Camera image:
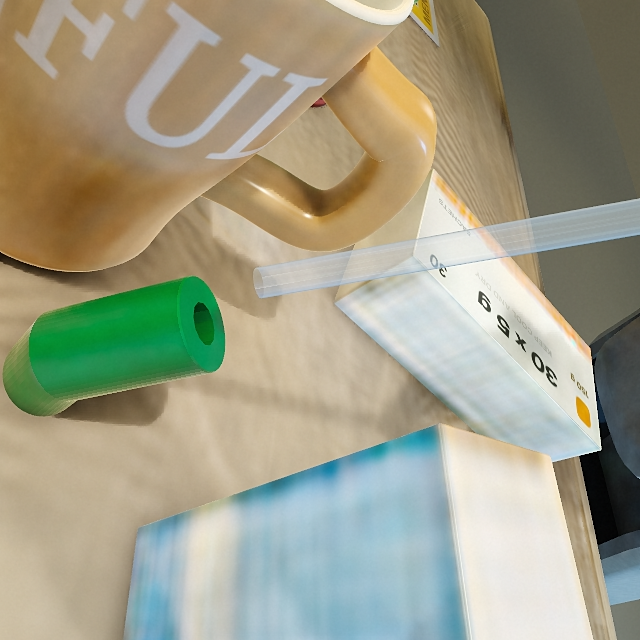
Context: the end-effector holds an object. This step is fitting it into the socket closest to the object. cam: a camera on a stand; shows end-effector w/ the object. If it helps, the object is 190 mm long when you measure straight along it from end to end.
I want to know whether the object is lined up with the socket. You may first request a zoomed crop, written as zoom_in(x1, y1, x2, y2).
zoom_in(100, 140, 420, 460)
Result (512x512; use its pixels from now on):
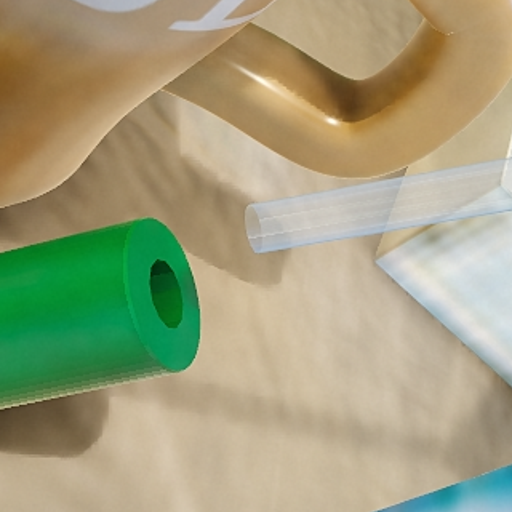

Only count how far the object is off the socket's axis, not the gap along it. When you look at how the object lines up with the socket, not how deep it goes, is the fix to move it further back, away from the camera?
Yes

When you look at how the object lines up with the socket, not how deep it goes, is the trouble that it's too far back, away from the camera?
No

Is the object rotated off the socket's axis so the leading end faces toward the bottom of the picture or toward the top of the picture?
Up
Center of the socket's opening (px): (166, 294)
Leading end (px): (253, 228)
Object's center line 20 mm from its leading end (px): (375, 207)
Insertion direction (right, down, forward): [-0.95, 0.21, 0.22]
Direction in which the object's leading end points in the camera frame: [-0.97, 0.15, 0.21]
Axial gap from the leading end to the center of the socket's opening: 17.9 mm
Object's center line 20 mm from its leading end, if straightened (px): (373, 200)
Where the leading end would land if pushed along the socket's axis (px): (152, 252)
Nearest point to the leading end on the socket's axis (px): (266, 271)
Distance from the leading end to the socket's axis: 7.3 mm
